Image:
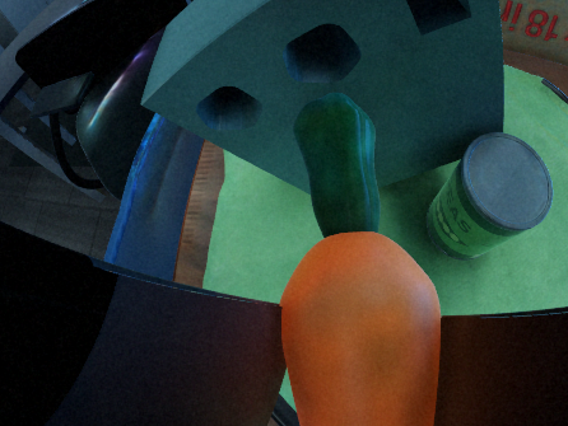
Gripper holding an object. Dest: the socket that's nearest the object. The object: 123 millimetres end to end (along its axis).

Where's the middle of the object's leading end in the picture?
[329, 105]
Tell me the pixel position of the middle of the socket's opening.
[322, 56]
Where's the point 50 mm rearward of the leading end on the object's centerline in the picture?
[363, 342]
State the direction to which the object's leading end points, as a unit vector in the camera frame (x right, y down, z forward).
[-0.13, -0.94, 0.32]
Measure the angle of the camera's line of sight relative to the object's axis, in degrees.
54°
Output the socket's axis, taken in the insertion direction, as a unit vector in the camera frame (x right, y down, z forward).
[-0.15, -0.91, 0.39]
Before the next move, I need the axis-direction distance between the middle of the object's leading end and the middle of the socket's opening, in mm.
16.9 mm
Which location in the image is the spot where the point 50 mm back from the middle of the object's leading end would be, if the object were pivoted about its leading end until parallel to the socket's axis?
[372, 343]
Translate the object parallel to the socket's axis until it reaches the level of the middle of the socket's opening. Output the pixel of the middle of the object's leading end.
[319, 57]
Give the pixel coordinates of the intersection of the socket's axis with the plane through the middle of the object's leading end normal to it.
[332, 104]
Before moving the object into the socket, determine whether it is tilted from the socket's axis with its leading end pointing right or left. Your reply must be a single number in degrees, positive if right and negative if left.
2
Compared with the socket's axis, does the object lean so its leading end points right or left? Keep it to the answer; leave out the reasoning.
right
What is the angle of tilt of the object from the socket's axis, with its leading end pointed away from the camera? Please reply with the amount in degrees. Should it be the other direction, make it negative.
-4
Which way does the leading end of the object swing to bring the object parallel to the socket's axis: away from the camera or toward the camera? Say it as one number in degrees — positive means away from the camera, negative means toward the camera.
4
